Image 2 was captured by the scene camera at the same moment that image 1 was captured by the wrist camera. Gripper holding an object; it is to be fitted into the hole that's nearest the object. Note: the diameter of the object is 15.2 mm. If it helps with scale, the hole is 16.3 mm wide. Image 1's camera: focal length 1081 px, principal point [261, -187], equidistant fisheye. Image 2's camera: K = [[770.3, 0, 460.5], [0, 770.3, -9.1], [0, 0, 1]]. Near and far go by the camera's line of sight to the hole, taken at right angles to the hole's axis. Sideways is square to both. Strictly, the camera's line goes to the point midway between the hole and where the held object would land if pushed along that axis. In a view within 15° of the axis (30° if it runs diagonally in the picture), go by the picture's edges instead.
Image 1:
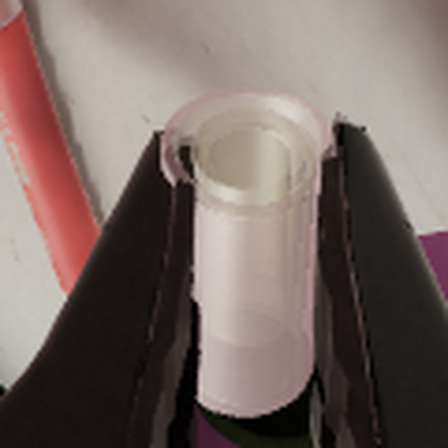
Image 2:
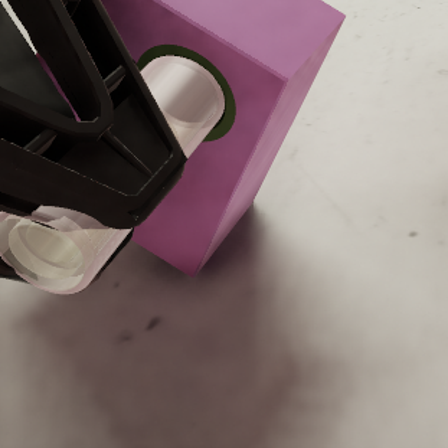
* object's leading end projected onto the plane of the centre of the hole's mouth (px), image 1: [243, 370]
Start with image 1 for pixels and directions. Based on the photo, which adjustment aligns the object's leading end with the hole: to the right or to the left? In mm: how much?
right, 4.2 mm
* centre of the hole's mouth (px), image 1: [280, 373]
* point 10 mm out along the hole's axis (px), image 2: [149, 126]
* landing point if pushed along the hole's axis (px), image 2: [195, 81]
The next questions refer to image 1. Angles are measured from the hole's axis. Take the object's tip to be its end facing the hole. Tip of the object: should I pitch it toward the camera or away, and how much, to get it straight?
Away, 5°
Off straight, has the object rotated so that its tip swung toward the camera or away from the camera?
Toward the camera
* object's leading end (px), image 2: [183, 92]
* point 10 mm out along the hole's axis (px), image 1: [285, 335]
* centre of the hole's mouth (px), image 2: [184, 94]
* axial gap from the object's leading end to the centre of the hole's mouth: 3.5 mm
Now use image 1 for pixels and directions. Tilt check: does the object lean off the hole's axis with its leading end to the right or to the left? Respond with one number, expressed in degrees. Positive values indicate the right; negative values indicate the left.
1
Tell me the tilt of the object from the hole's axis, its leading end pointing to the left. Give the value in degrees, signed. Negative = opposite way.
-1
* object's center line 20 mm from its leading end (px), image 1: [246, 256]
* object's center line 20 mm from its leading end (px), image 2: [115, 170]
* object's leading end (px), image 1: [244, 357]
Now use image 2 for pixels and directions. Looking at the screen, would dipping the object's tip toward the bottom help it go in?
Yes
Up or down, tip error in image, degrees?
Up 5°
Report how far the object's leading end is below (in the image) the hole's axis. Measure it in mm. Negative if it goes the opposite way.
-0.4
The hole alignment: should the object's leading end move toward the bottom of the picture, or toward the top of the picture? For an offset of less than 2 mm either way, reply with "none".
none
